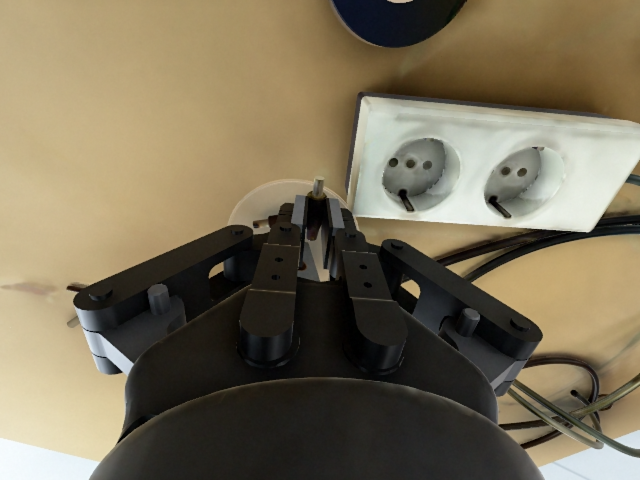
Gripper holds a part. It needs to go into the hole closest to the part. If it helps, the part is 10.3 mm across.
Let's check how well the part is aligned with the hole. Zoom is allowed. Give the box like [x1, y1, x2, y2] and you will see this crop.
[240, 170, 370, 300]
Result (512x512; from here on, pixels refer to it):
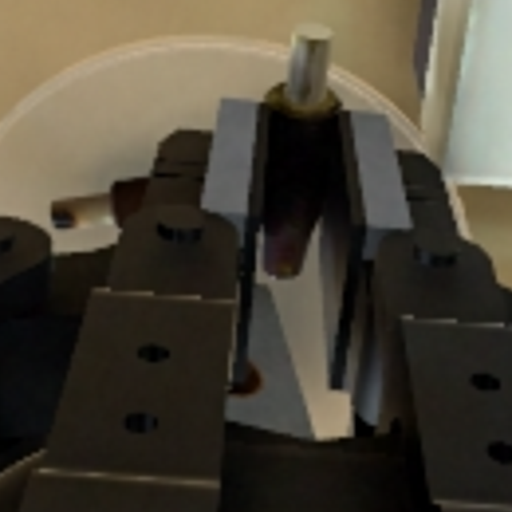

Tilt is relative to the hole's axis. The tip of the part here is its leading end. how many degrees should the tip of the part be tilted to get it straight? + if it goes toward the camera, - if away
+6°

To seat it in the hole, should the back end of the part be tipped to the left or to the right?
right

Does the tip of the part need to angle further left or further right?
Further left

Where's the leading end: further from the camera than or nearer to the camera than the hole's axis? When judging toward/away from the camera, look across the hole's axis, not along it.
Nearer

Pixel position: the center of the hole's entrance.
(228, 372)

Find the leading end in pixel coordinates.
(281, 269)

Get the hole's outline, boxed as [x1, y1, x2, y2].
[196, 349, 260, 395]

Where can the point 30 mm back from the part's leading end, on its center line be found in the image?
(306, 86)

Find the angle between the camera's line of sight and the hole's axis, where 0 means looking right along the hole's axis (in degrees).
54°

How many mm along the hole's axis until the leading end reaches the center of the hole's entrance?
26.1 mm

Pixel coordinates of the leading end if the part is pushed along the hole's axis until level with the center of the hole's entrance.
(222, 397)

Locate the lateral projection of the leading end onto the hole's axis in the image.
(286, 245)
